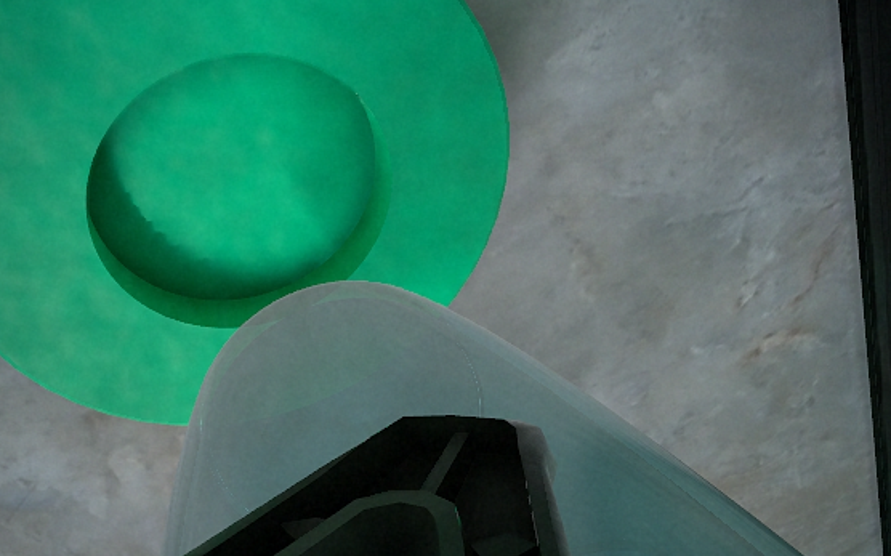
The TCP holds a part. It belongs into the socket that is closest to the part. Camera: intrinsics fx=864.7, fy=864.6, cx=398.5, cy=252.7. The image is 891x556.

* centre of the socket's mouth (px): (247, 201)
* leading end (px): (341, 413)
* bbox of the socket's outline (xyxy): [86, 53, 392, 328]
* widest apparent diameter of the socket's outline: 310 px
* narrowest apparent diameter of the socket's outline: 270 px
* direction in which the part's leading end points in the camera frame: [-0.26, -0.29, 0.92]
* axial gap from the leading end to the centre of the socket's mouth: 3.1 cm
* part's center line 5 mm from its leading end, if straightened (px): (349, 430)
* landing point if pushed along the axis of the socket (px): (302, 323)
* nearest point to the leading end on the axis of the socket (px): (283, 283)

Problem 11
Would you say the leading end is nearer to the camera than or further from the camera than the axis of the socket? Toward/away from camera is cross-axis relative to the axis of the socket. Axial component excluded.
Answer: further

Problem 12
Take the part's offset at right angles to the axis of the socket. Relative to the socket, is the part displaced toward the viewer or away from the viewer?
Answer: Away from the viewer

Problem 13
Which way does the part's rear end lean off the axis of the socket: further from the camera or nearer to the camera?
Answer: nearer

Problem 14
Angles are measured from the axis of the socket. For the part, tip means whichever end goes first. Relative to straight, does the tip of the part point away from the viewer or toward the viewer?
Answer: away
